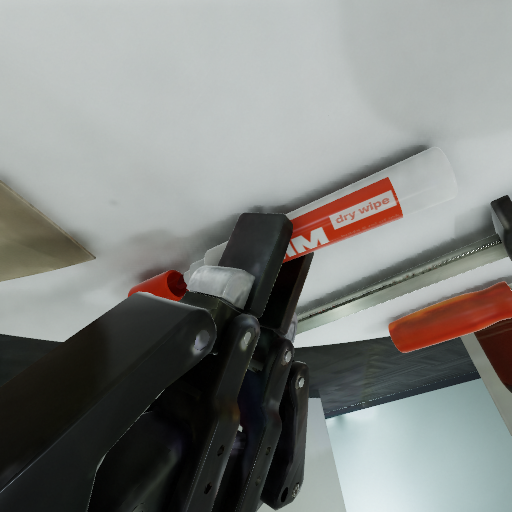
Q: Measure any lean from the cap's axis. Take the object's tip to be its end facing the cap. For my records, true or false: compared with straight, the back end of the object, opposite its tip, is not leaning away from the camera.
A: False
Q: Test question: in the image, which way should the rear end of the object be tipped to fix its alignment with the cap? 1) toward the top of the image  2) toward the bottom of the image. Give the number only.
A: 1
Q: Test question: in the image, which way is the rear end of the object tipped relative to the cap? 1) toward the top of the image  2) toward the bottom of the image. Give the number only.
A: 2
